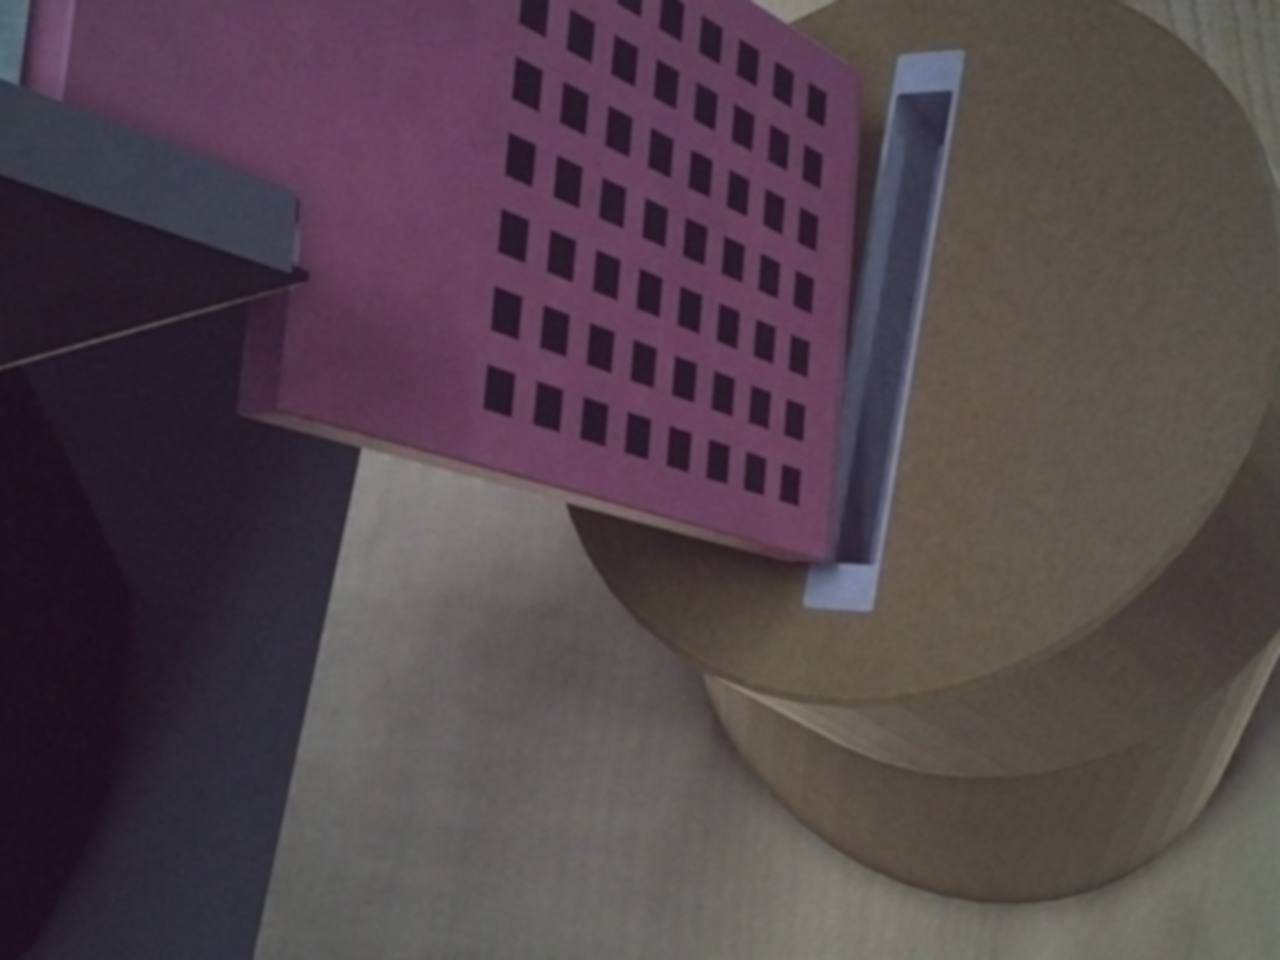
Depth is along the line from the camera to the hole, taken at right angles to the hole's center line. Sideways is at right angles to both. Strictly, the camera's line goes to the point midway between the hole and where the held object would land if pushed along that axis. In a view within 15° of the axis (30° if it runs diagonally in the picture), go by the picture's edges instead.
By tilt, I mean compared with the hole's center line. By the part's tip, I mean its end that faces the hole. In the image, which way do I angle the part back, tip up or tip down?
Tip down
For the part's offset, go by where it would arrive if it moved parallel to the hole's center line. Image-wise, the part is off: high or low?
Low
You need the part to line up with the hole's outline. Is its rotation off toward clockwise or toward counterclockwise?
It's off toward counterclockwise.
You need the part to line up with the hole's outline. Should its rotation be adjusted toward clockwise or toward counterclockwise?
It should be adjusted toward clockwise.
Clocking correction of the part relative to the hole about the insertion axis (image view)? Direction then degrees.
CW 2 deg
